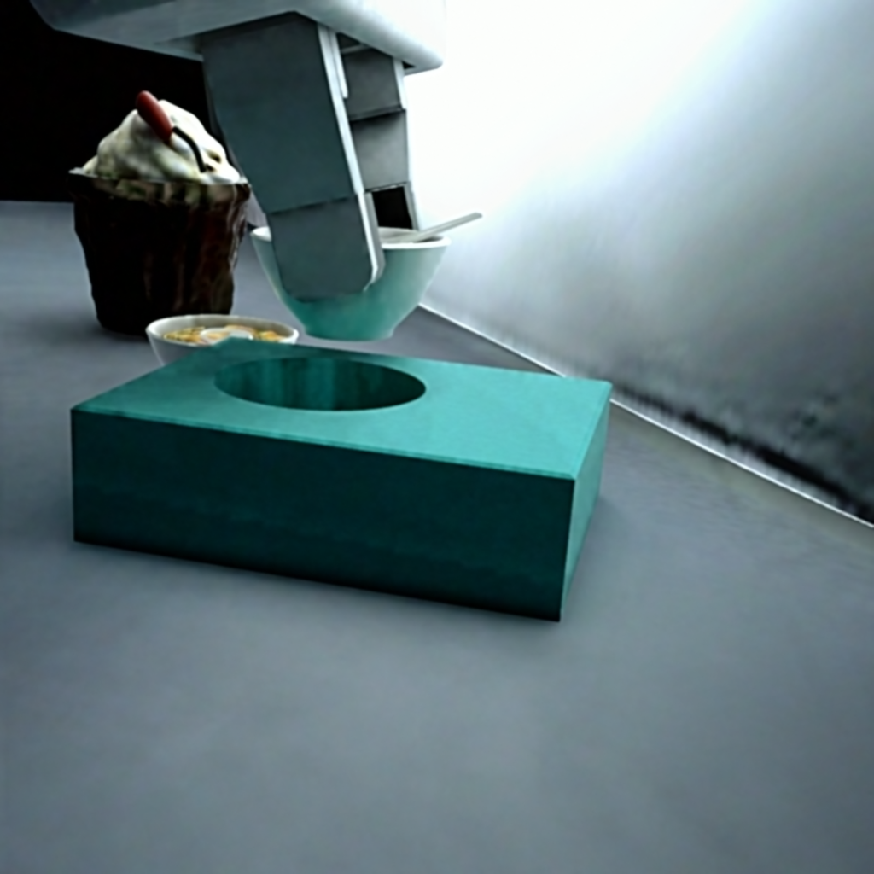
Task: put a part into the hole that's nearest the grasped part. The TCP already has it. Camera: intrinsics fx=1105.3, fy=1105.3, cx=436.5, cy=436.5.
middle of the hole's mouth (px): (320, 382)
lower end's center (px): (348, 333)
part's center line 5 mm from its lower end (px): (348, 311)
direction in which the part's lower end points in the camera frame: [-0.04, 0.96, 0.27]
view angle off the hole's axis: 75.7°
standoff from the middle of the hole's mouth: 4 mm
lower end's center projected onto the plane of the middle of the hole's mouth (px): (347, 353)
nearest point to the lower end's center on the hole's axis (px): (321, 360)
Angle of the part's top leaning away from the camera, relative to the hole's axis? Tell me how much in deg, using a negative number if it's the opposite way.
1.4
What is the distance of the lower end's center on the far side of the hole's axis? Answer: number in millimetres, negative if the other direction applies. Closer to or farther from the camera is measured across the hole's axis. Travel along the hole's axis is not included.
28
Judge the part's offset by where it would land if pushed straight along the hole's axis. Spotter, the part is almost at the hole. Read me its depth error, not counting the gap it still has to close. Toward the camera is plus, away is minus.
-28 mm
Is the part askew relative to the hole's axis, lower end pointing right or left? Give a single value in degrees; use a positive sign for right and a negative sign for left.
1.4
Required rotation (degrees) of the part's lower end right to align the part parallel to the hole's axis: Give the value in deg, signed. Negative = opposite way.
-1.4
